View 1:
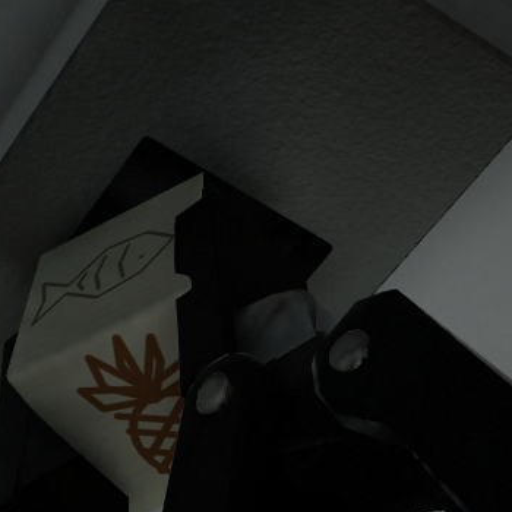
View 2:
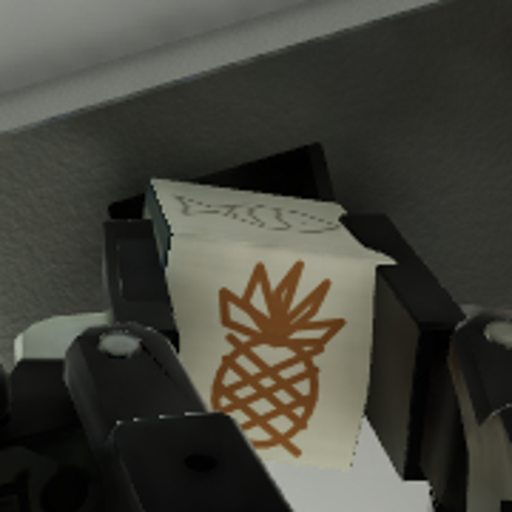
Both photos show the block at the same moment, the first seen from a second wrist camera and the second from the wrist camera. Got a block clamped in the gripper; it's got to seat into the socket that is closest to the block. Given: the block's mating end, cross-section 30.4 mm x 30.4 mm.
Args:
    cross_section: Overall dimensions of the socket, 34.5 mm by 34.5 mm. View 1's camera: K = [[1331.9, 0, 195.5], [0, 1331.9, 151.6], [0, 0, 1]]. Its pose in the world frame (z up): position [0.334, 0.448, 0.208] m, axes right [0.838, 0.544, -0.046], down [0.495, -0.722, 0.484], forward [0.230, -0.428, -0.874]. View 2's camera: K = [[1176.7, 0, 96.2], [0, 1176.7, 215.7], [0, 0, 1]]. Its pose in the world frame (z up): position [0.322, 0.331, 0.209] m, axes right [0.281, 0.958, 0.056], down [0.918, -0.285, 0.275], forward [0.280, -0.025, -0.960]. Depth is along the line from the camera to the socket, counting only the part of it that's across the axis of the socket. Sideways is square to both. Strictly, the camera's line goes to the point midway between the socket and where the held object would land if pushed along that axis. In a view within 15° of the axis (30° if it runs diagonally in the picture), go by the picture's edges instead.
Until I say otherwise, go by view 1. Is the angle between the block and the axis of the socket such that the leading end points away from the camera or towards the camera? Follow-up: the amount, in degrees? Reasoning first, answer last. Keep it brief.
If it were straight, the block would be seen about 35° from end-on
It's seen about 34° from end-on
Its back end leans 35 - 34 = 1° towards the camera, so its leading end points away from the camera
So: away, 1°
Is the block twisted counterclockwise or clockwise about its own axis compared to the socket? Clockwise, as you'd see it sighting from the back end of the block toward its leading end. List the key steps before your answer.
Across its leading end, its midline runs from x=92, y=324 to x=257, y=244
Matched to the socket, that would run from x=122, y=349 to x=227, y=216
So it's rolled about 25° clockwise
So: clockwise
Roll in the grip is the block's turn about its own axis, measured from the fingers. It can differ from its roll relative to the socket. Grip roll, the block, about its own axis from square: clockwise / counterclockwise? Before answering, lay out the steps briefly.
Across its leading end, its midline runs from x=92, y=324 to x=257, y=244
Square in the fingers, that would run from x=100, y=333 to x=249, y=234
So it's rolled about 8° clockwise
So: clockwise
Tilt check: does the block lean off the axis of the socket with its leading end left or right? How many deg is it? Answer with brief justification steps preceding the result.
Leading end at x=173, y=285
30 mm back along its center line: x=157, y=408
If it were straight, that would be at x=159, y=411
The difference has a component of 2.6 px left
At about 7.36 px/mm, that's 2.6 / 7.36 = 0.4 mm
Its back end leans asin(0.4 / 30) = 1° that way, so its leading end points right
So: right, 1°
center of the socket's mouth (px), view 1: x=180, y=270
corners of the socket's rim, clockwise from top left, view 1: x=145, y=134, x=335, y=246, x=212, y=391, x=29, y=293
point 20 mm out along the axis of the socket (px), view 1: x=172, y=348
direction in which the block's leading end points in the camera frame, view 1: [0.06, -0.47, 0.88]
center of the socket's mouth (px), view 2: x=240, y=274
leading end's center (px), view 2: x=227, y=282
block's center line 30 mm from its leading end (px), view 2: x=264, y=354
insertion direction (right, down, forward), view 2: [-0.06, -0.28, 0.96]
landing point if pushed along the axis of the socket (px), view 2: x=226, y=280
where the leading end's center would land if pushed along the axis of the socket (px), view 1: x=173, y=281
